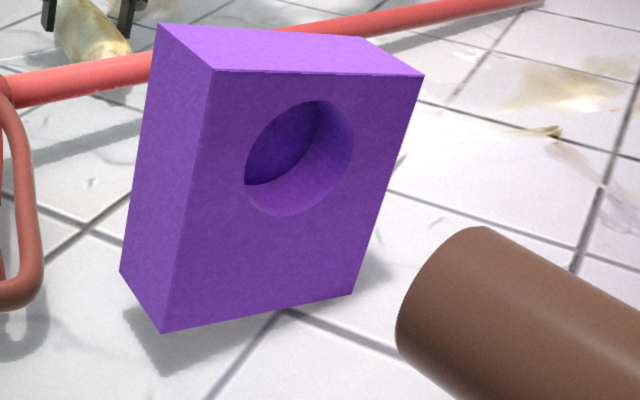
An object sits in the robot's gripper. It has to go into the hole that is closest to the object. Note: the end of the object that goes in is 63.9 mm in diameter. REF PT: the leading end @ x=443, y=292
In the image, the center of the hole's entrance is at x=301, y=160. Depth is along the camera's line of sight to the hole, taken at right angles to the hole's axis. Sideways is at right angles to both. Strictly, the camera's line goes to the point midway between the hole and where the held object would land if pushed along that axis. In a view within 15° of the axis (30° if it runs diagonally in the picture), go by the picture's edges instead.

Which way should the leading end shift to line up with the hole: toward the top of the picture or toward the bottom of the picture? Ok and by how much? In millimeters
Up, 3 mm
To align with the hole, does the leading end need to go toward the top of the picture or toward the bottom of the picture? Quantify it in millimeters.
Up, 3 mm
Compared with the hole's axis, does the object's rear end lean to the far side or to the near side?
Far side
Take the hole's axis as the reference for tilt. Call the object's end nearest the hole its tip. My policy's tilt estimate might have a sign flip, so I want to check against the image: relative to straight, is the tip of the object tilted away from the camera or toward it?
The tip is tilted toward the camera.
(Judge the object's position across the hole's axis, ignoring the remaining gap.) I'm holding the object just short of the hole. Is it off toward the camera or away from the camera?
It's off away from the camera.
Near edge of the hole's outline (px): x=264, y=128
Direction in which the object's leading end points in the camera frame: [-0.70, -0.44, 0.57]
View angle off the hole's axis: 46°
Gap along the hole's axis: 107 mm
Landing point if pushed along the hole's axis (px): x=301, y=168
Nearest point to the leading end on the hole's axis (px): x=444, y=283
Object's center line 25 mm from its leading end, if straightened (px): x=487, y=330
